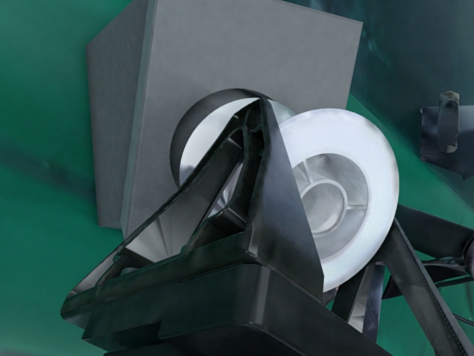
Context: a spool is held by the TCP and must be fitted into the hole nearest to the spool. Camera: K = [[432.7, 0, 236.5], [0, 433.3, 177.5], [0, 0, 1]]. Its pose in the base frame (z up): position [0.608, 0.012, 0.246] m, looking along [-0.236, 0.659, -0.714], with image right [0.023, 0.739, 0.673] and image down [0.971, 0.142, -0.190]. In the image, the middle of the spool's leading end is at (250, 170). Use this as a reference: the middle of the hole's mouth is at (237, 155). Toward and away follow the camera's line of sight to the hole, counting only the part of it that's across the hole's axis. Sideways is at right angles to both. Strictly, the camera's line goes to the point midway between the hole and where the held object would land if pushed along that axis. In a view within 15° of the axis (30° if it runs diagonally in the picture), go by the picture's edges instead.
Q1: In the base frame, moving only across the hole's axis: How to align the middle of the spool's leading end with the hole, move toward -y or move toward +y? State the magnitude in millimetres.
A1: 0.6 mm +y
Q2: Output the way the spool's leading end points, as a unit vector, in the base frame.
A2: [-0.47, 0.25, -0.85]
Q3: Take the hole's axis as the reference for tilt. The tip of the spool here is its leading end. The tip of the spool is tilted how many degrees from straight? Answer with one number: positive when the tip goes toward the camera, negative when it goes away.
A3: +7°
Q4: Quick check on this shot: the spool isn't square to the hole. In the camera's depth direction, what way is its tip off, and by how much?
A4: Toward the camera, 7°
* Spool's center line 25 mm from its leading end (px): (276, 186)
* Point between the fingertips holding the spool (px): (322, 170)
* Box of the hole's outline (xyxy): [169, 88, 298, 219]
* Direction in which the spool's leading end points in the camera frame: [-0.40, -0.26, 0.88]
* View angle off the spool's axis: 30 deg
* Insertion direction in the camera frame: [-0.31, -0.20, 0.93]
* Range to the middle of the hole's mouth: 21.8 cm
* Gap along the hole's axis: 23.8 mm
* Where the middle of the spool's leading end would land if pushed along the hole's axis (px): (234, 162)
